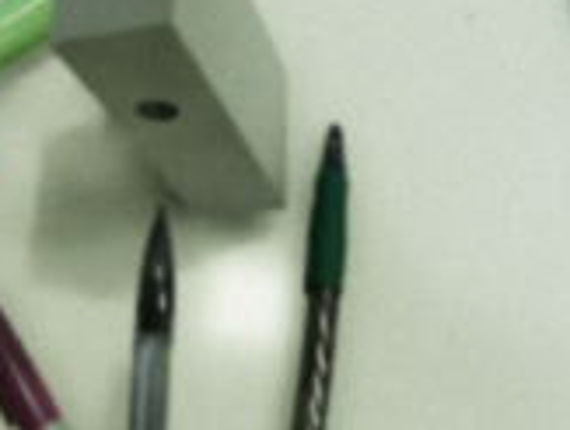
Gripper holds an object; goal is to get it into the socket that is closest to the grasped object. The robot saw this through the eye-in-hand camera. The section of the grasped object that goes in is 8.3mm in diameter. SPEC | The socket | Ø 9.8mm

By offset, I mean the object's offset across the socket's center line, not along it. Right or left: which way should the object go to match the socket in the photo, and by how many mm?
Left, 2.6 mm
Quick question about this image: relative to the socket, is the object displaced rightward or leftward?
It's displaced rightward.
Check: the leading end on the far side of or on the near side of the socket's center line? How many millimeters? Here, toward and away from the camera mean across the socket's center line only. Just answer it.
Far side, 2.5 mm
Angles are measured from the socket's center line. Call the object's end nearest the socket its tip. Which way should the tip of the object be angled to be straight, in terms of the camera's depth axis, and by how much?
Away from the camera, 4°
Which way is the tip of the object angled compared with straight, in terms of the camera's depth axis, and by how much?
Toward the camera, 4°
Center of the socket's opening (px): x=157, y=111
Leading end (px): x=161, y=207
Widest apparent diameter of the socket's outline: 43 px
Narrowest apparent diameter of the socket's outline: 20 px
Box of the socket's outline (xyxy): [135, 100, 178, 121]
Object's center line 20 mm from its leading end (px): x=155, y=296
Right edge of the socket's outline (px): x=178, y=112
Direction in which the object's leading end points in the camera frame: [0.07, -0.94, 0.33]
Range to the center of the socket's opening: 18.9 cm
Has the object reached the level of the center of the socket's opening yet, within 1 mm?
No
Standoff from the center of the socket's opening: 22.5 mm
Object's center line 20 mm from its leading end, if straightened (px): x=154, y=295
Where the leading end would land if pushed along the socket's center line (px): x=167, y=117
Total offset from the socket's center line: 3.6 mm
